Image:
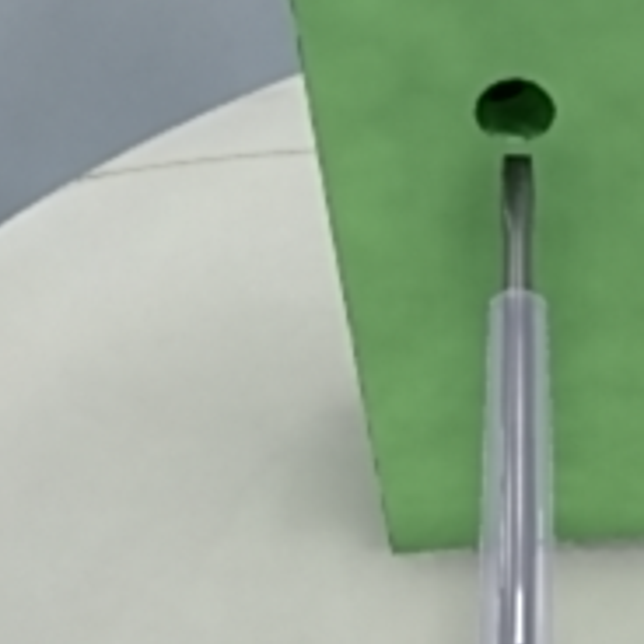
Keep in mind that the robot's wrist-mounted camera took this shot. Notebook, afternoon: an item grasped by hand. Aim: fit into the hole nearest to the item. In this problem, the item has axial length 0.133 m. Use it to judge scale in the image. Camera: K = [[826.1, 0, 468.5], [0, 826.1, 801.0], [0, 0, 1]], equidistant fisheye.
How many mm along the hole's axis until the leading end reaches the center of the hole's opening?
Hard to tell when looking along the axis: about 0 to 7 mm. A side view would help.
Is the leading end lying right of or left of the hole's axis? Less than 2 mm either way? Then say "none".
none
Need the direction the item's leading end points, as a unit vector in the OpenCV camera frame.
[0.02, -1.00, 0.07]
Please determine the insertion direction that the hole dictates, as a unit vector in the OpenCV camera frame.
[-0.04, -0.85, 0.52]
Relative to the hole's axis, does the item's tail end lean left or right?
Left
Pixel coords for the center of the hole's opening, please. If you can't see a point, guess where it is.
(515, 111)
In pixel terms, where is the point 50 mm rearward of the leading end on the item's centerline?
(517, 555)
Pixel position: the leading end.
(517, 155)
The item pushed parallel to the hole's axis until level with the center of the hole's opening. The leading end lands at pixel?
(515, 152)
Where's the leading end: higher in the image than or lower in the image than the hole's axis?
Lower
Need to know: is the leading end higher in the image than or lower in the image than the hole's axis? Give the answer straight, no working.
Lower
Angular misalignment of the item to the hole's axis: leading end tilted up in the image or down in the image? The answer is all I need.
Up
